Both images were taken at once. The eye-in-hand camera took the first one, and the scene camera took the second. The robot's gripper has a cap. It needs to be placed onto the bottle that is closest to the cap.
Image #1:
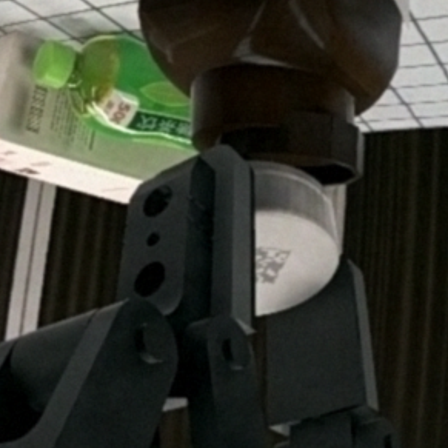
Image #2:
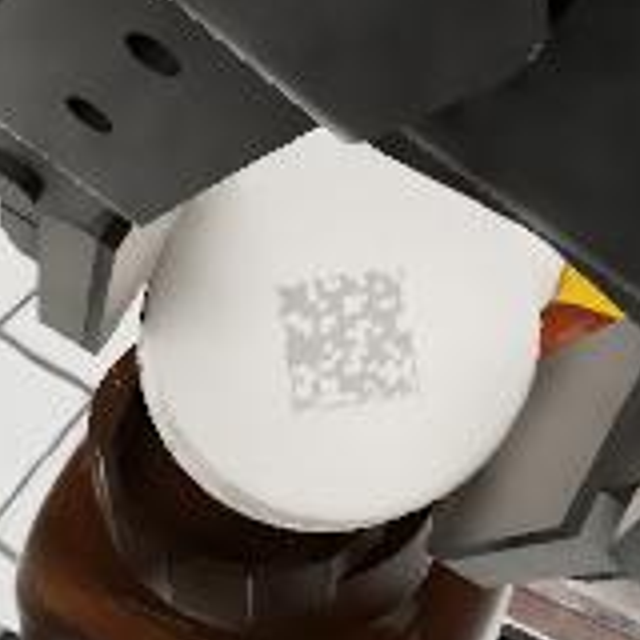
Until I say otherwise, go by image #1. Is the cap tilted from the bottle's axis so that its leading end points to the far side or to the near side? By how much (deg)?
far side, 31 degrees
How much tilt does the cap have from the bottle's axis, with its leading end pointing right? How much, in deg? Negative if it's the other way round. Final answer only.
-9
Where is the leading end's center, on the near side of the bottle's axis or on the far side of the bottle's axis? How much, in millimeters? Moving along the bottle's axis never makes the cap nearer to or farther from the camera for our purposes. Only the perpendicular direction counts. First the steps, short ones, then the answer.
Image #1: leading end at (244, 222), bottle at (287, 171)
Image #2: leading end at (327, 338), bottle at (251, 442)
Let g be the gap along the axis, d the offset away from image #1's camera, and s the offset to the right in image #1
s ≈ -8.4 mm
In image #1 it looks 11.7 mm out along the axis: 0.98 g + 0.22 d + 0.01 s = 11.7
In image #2 it looks 10.7 mm out along the axis: 0.59 g + 0.7 d - 0.4 s = 10.7
Solving: g = 11.9 mm, d = 0.4 mm
Final answer: far side, 0.4 mm
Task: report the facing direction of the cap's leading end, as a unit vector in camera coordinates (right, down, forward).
[-0.06, -0.64, 0.77]
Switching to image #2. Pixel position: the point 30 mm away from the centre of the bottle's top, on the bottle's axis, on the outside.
(265, 239)
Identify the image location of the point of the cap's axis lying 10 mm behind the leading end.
(345, 322)
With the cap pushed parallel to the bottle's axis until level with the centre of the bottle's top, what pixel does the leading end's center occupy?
(318, 410)
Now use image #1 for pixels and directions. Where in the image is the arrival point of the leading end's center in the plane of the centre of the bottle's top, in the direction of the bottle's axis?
(249, 168)
